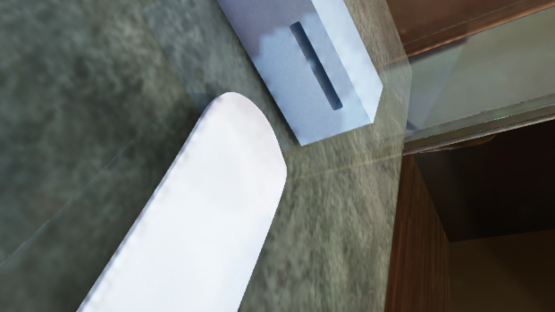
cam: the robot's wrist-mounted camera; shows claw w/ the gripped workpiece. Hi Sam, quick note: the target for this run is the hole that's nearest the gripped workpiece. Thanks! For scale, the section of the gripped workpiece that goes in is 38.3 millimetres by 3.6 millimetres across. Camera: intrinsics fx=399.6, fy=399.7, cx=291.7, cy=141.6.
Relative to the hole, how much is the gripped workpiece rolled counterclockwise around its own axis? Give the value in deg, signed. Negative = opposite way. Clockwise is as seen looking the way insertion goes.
1

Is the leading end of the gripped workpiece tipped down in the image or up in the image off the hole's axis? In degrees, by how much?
down, 3°

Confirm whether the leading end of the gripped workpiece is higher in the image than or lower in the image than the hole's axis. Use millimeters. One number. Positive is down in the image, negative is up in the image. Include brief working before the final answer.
Leading end at (263, 121), hole at (317, 68)
Gap along the axis ≈ 30.2 mm
Pushed straight in, it lands at (288, 87)
Its miss has a component of 23.0 px down in the image
Scale that way ≈ 2.24 px/mm
Offset = 23.0 / 2.24 = 10.3 mm
=> 10.3

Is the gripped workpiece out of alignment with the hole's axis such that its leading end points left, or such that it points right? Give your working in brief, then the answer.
Leading end at (263, 121)
50 mm back along its center line: (219, 206)
If it were straight, that would be at (197, 211)
The difference has a component of 23.3 px right
At about 3.56 px/mm, that's 23.3 / 3.56 = 6.5 mm
Its tail end leans asin(6.5 / 50) = 7° that way, so its leading end points left
=> left

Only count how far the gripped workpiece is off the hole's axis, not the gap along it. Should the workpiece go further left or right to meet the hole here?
right

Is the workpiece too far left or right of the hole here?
left

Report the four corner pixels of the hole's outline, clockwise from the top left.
(288, 26), (299, 20), (343, 107), (333, 111)

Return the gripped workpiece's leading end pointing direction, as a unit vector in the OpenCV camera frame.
[0.17, -0.48, 0.86]

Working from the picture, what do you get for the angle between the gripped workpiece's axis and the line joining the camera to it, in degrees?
29°
